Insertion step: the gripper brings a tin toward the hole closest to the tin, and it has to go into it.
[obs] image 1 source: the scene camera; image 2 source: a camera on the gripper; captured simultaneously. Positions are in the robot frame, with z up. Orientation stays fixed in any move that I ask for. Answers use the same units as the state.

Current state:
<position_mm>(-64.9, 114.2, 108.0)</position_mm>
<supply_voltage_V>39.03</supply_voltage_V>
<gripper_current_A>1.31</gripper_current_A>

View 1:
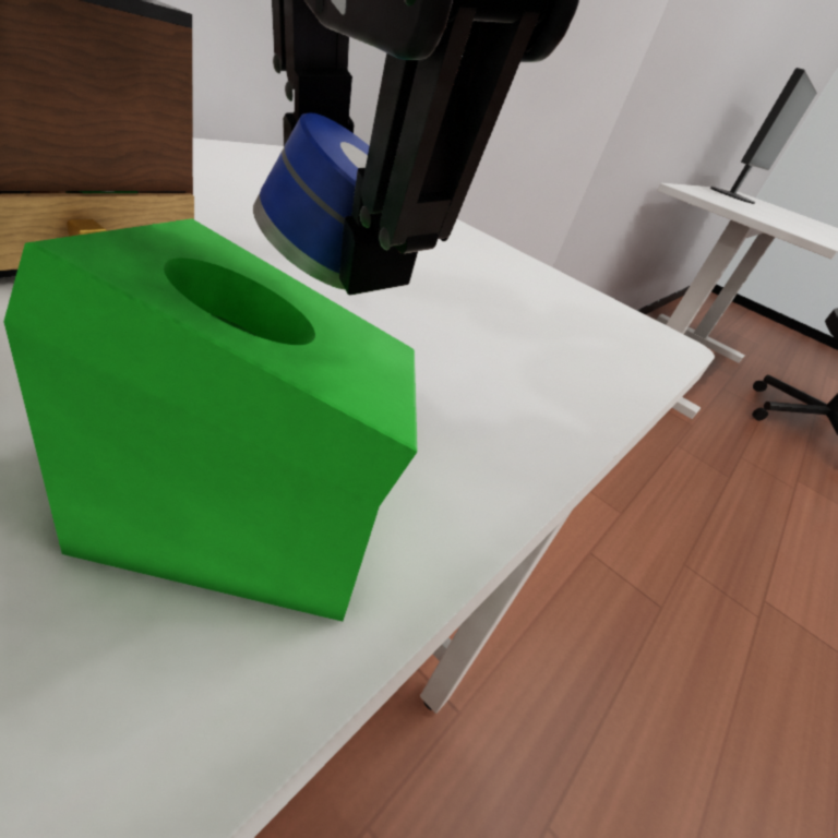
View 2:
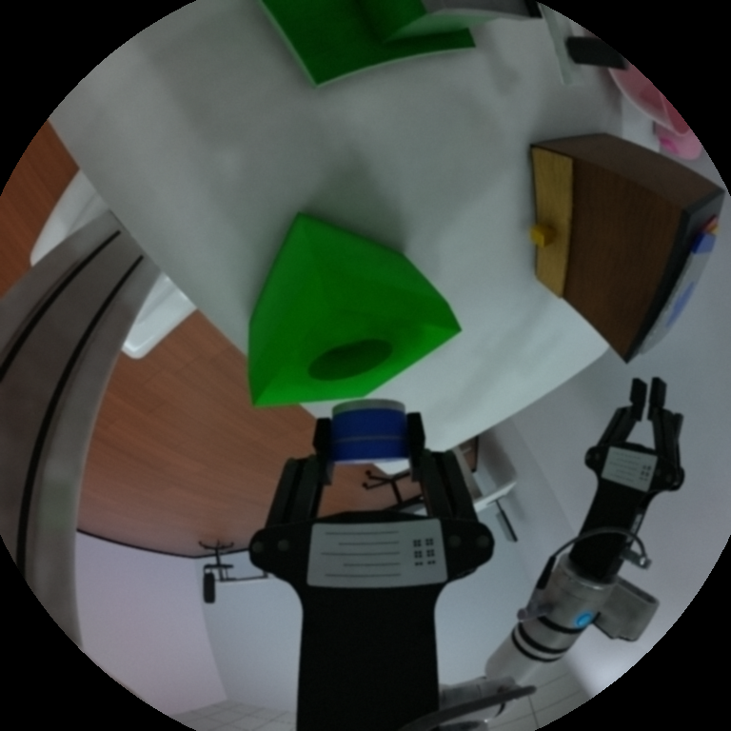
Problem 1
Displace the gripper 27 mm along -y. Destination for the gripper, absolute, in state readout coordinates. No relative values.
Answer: (-64.9, 87.2, 108.0)
